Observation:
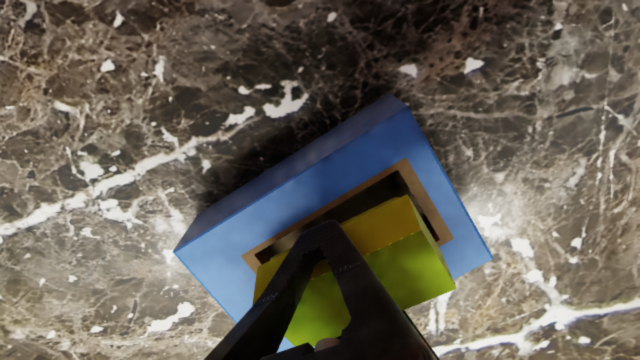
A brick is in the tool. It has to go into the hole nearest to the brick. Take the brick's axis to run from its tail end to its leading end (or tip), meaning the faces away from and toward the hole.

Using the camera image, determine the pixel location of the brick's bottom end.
[347, 249]

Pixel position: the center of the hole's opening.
[346, 247]

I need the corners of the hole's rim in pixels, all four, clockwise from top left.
[253, 254], [397, 169], [440, 239], [302, 315]

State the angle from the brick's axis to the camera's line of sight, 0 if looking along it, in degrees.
44

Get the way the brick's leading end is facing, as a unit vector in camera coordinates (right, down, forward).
[-0.04, -0.55, 0.84]

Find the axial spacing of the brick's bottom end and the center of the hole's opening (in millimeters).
7.5

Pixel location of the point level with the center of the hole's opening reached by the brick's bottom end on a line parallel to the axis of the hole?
[345, 240]

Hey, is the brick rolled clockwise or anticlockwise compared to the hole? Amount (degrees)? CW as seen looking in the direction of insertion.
1° clockwise

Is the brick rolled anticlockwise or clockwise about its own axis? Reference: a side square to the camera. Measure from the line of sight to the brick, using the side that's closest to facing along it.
Anticlockwise

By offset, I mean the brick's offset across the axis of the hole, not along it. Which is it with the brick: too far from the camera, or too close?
Too close to the camera, 3.2 mm.

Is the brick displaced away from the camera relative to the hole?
No

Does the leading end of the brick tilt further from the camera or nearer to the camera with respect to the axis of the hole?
Nearer
